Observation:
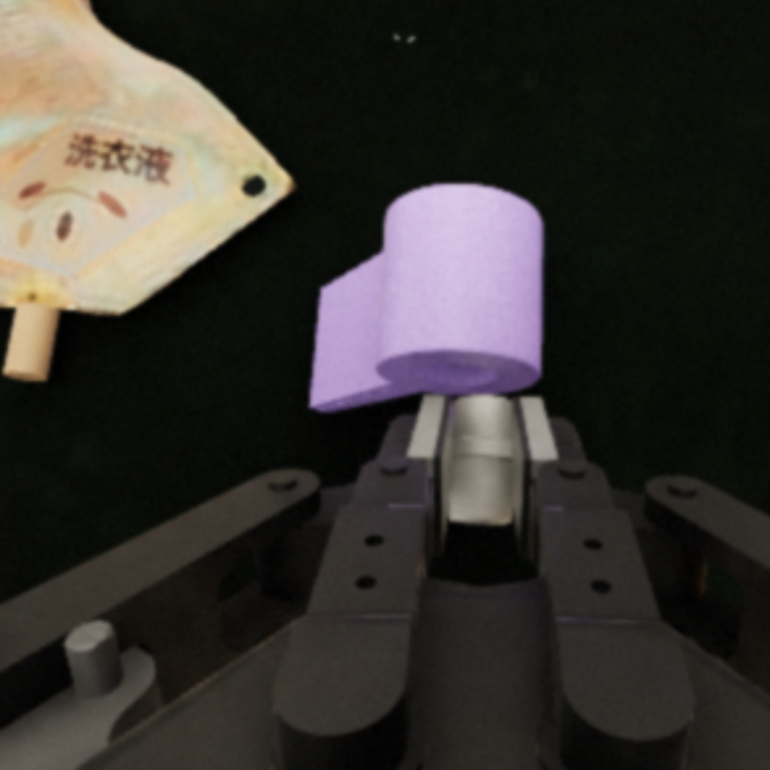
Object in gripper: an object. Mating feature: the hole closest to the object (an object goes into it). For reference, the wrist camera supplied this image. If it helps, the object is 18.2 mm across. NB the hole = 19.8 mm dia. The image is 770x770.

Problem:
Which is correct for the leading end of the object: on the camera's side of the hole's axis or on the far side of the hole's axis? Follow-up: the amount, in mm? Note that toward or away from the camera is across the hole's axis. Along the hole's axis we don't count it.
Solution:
Unclear from this view: probably between 6 mm to the camera's side and 5 mm to the far side. I'd look again from closer, or from another side.
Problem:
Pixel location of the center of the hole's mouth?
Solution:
[458, 375]
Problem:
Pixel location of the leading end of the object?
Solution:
[484, 401]
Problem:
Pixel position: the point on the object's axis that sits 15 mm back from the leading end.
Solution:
[482, 460]
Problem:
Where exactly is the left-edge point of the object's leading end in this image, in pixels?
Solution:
[453, 400]
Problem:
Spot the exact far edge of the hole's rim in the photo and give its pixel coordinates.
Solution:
[458, 385]
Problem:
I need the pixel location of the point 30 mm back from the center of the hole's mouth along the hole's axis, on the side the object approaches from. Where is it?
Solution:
[453, 495]
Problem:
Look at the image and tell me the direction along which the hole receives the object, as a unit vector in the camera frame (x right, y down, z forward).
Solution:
[0.03, -0.97, 0.25]
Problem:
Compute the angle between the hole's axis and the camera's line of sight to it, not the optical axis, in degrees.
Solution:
74
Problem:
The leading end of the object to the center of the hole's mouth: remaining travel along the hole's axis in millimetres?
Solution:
6 mm
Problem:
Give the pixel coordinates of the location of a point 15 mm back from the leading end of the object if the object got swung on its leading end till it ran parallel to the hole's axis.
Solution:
[482, 460]
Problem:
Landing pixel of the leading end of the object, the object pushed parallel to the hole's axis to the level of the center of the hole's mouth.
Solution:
[484, 378]
